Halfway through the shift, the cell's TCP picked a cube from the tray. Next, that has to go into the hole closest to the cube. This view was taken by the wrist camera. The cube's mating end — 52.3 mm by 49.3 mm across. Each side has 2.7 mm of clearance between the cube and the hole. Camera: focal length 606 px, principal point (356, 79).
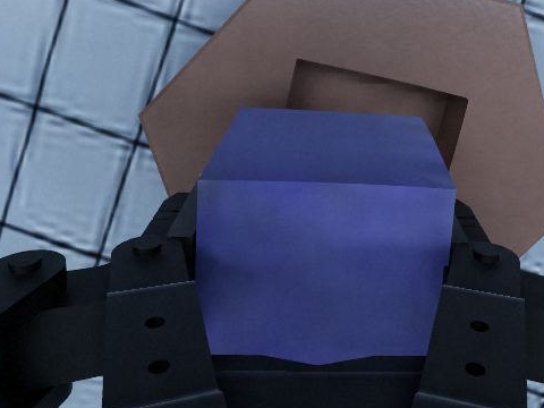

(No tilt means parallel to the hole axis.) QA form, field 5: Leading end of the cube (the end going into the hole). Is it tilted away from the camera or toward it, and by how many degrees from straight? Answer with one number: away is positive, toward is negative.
-2°

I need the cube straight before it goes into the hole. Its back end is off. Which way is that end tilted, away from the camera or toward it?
Away from the camera.

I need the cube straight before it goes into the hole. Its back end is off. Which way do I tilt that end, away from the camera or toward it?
Toward the camera.

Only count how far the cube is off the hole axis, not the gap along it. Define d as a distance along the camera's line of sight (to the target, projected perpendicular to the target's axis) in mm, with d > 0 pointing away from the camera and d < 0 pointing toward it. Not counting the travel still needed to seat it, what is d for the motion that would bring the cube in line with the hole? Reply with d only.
-1.3

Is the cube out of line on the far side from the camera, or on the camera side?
On the far side from the camera, 1.3 mm.

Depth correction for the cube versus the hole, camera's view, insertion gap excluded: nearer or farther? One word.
nearer

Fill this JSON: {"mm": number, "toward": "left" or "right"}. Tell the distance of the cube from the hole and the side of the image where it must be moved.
{"mm": 11.4, "toward": "right"}

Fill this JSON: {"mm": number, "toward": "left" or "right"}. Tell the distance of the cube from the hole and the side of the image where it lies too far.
{"mm": 11.4, "toward": "left"}

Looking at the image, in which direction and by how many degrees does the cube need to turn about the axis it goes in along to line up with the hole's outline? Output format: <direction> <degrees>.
clockwise 10
